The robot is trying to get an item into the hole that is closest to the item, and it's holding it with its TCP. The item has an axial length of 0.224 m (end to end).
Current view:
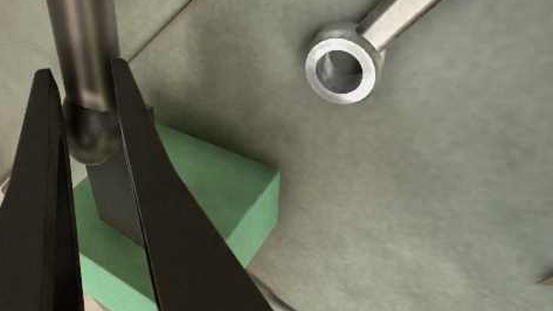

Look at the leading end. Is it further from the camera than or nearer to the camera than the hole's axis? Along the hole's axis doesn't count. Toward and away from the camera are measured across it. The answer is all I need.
nearer
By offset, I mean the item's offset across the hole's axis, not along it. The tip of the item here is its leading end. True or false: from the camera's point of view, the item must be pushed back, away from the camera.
True
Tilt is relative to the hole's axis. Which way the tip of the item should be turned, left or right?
It should be turned to the right.
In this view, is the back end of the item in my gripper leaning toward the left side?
No
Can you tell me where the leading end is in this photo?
[131, 238]
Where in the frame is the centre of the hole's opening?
[133, 235]
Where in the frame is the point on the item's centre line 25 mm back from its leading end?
[123, 188]
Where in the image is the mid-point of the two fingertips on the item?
[83, 73]
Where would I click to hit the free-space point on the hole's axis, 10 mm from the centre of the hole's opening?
[128, 217]
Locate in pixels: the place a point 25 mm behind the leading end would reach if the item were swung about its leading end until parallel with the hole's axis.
[119, 189]
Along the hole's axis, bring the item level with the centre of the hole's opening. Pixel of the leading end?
[134, 248]
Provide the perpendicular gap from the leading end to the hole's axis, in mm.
6
